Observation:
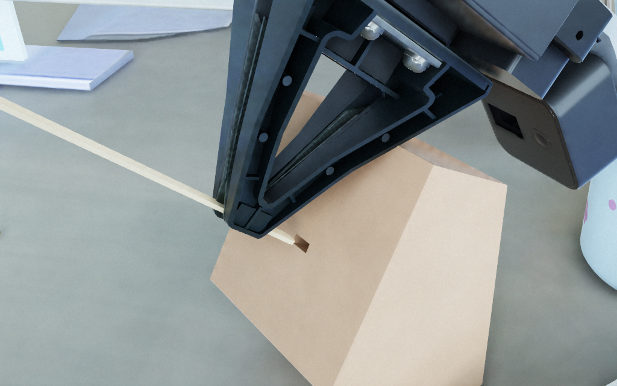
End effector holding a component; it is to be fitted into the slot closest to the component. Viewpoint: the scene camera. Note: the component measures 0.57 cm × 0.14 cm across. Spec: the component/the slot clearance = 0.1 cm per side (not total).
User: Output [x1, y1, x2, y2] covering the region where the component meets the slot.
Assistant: [240, 190, 340, 290]
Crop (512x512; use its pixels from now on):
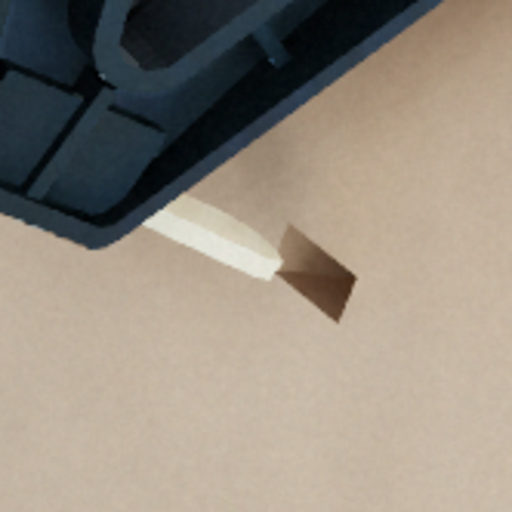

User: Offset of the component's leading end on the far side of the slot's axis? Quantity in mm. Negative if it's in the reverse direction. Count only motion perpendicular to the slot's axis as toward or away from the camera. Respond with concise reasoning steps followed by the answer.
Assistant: Leading end at [270, 259], slot at [313, 272]
Gap along the axis ≈ 5.6 mm
Pushed straight in, it lands at [334, 266]
Its miss has a component of 20.9 px closer to the camera
Scale that way ≈ 10.64 px/mm
Offset = 20.9 / 10.64 = 2.0 mm
=> -2.0

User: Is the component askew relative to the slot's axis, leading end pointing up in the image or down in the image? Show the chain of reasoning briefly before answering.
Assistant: Leading end at [270, 259]
10 mm back along its center line: [152, 203]
If it were straight, that would be at [149, 244]
The difference has a component of 40.7 px up in the image
At about 16.45 px/mm, that's 40.7 / 16.45 = 2.5 mm
Its tail end leans asin(2.5 / 10) = 14° that way, so its leading end points down in the image
=> Down
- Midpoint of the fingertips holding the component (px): [6, 146]
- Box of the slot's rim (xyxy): [269, 222, 357, 324]
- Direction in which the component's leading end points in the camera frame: [0.70, 0.38, 0.60]
